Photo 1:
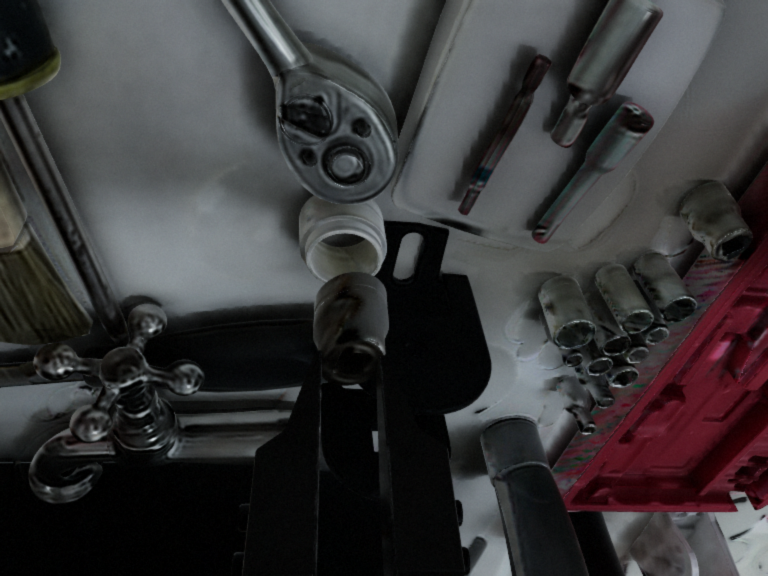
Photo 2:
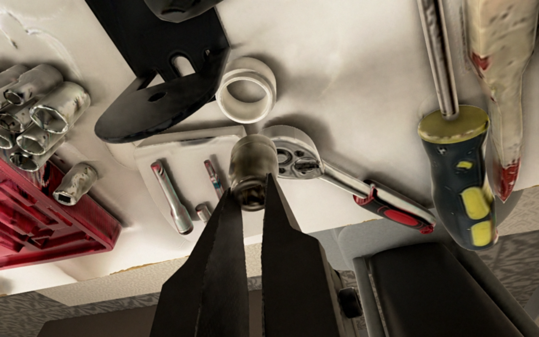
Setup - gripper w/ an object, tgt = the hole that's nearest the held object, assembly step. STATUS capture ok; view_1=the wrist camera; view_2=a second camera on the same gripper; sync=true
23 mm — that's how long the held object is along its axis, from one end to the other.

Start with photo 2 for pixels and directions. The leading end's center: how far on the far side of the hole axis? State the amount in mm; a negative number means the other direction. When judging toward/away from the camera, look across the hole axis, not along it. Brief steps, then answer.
Photo 2: leading end at (253, 154), hole at (245, 101)
Photo 1: leading end at (350, 298), hole at (344, 260)
Let g be the gap along the axis, d the offset away from photo 2's camera, and s the offset to the right in photo 2
s ≈ 6.0 mm
In photo 2 it looks 19.6 mm out along the axis: 0.48 g + 0.87 d - 0.04 s = 19.6
In photo 1 it looks 10.4 mm out along the axis: 0.64 g - 0.58 d - 0.5 s = 10.4
Solving: g = 27.7 mm, d = 7.5 mm
So: 7.5
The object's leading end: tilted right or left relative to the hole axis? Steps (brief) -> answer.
Leading end at (253, 154)
20 mm back along its center line: (255, 192)
If it were straight, that would be at (251, 192)
The difference has a component of 4.4 px right
At about 2.95 px/mm, that's 4.4 / 2.95 = 1.5 mm
Its back end leans asin(1.5 / 20) = 4° that way, so its leading end points left
So: left
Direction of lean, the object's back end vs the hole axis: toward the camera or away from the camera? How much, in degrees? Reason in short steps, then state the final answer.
Leading end at (253, 154)
20 mm back along its center line: (255, 192)
If it were straight, that would be at (251, 192)
The difference has a component of 0.5 px toward the camera
At about 1.99 px/mm, that's 0.5 / 1.99 = 0.3 mm
Its back end leans asin(0.3 / 20) = 1° that way, so its leading end points away from the camera
So: toward, 1°
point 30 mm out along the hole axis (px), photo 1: (352, 329)
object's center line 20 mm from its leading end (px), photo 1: (351, 351)
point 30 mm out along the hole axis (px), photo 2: (239, 141)
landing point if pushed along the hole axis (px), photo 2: (256, 117)
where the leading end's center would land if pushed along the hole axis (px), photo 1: (342, 235)
